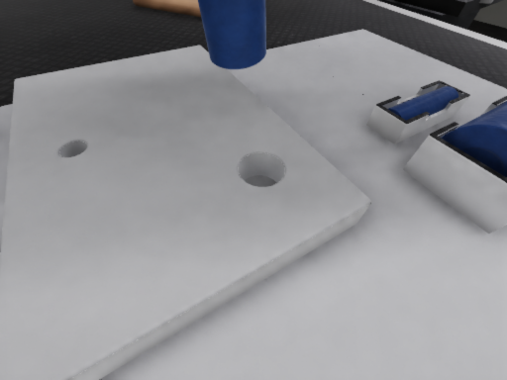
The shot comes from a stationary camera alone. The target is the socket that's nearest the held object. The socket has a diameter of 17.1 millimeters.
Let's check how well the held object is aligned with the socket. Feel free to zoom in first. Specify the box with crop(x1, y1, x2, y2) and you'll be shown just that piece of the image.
crop(140, 0, 400, 260)
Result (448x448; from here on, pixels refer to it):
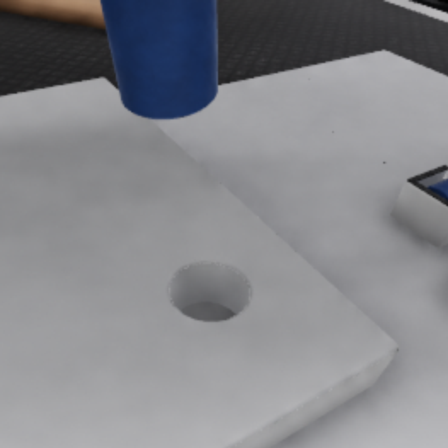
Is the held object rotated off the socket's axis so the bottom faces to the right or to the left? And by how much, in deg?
Right, 5°
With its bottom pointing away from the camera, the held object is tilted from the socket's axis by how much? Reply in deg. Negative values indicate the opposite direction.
5
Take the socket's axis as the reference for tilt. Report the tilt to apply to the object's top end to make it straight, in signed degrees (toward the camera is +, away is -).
-5°
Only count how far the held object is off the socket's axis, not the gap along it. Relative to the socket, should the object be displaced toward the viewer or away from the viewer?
Toward the viewer
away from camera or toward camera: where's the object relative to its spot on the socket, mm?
away from camera, 8.4 mm
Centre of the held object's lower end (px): (169, 95)
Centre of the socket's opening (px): (209, 288)
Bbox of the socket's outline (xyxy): [168, 260, 250, 320]
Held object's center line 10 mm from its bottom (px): (161, 19)
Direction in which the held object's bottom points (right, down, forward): [0.06, 0.56, 0.83]
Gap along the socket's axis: 34.9 mm
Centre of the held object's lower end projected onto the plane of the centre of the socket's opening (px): (173, 260)
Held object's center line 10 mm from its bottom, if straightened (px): (167, 17)
